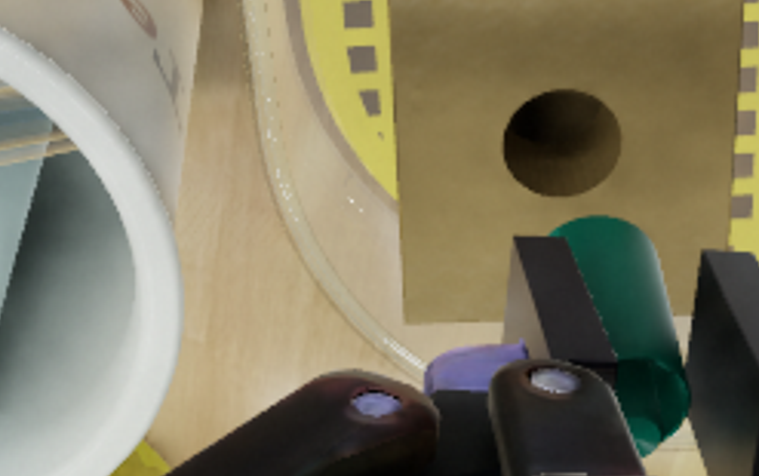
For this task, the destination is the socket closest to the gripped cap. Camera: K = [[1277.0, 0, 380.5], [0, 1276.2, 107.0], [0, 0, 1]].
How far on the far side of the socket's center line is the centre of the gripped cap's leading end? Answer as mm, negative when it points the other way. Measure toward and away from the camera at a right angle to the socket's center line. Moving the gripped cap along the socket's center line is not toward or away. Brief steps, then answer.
Leading end at (594,269), socket at (562,144)
Gap along the axis ≈ 28.4 mm
Pushed straight in, it lands at (571,182)
Its miss has a component of 39.2 px to the far side
Scale that way ≈ 5.39 px/mm
Offset = 39.2 / 5.39 = 7.3 mm
Final answer: 7.3
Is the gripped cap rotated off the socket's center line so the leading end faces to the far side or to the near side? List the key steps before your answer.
If it were straight, the gripped cap would be seen about 31° from end-on
It's seen about 35° from end-on
Its back end leans 35 - 31 = 4° to the far side, so its leading end points to the near side
Final answer: Near side
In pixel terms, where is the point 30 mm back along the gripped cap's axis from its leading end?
(625,405)
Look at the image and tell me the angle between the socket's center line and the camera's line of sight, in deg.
26°
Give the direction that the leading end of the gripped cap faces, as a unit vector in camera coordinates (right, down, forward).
[0.02, -0.46, 0.89]
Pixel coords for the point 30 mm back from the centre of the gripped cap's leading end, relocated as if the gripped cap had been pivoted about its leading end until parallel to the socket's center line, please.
(625,392)
